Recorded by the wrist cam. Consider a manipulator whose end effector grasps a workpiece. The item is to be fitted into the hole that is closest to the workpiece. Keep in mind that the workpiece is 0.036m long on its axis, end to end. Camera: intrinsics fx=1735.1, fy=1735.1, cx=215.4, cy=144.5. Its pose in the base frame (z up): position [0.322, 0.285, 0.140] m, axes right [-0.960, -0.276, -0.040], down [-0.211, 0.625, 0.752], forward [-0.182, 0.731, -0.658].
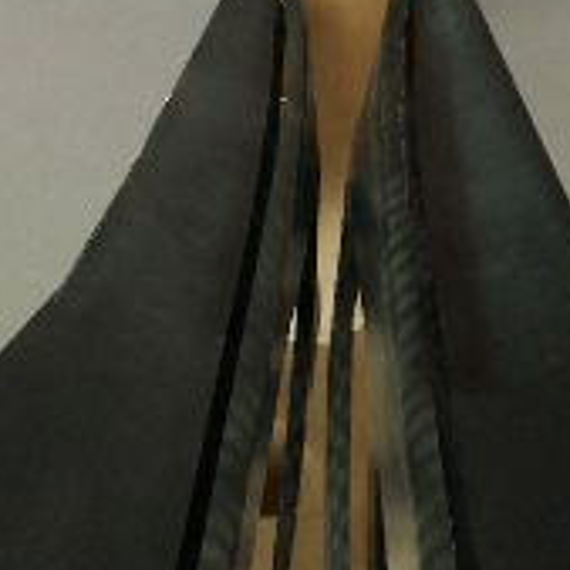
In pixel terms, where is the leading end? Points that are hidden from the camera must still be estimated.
(313, 311)

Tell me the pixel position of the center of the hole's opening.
(251, 464)

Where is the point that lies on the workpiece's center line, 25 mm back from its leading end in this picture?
(333, 34)

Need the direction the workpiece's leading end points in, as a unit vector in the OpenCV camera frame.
[-0.01, 0.72, 0.69]

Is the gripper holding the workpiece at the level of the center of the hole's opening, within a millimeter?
no

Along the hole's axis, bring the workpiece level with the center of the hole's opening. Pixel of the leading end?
(300, 437)

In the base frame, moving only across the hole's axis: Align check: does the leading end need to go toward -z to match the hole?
no

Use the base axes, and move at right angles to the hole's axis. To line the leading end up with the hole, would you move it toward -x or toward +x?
+x

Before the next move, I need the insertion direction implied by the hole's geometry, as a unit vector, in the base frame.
[-0.26, 0.97, 0.00]

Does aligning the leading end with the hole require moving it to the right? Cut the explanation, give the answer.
no

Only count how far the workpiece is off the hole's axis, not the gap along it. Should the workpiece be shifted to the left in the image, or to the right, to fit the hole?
It should be shifted to the left.

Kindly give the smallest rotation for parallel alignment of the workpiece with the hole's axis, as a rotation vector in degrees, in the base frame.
[-5, -1, -1]

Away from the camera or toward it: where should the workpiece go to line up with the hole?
Toward it

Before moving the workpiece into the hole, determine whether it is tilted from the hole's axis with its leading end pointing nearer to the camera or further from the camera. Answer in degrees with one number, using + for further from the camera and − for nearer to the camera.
-5.0

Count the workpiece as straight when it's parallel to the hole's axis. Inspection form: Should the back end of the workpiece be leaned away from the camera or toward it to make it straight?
The back end should be leaned 5.0° toward the camera.

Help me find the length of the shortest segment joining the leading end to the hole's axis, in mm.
4.5 mm

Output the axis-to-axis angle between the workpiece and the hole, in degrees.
5.0°
